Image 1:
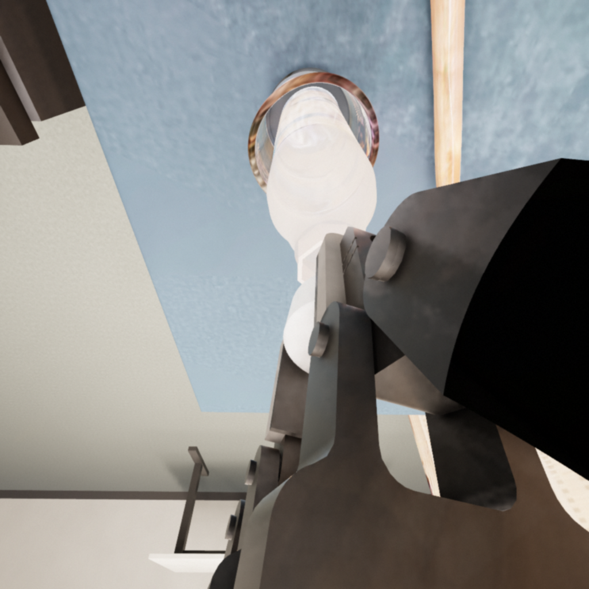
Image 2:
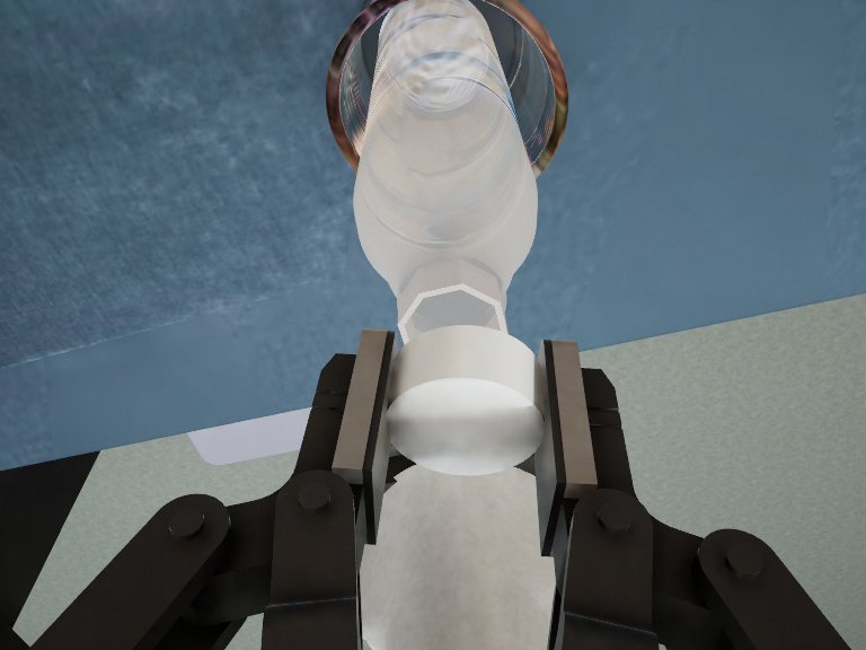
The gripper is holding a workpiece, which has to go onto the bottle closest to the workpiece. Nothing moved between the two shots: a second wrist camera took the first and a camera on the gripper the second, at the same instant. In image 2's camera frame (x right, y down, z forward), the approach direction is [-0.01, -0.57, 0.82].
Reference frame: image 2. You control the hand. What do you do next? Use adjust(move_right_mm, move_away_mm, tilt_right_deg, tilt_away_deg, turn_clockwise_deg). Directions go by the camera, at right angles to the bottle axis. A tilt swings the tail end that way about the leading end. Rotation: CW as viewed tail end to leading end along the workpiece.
adjust(-2.0, 1.6, 5, -10, 0)
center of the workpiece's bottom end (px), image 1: (340, 313)
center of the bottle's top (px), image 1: (331, 270)
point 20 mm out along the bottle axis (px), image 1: (338, 311)
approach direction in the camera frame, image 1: [0.00, -0.66, 0.75]
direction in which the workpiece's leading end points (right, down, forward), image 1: [0.15, -0.56, 0.82]
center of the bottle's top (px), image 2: (453, 331)
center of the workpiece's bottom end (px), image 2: (466, 377)
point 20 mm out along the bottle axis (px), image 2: (457, 388)
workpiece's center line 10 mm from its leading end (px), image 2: (464, 417)
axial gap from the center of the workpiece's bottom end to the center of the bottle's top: 19 mm
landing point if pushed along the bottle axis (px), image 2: (462, 324)
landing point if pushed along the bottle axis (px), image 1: (334, 275)
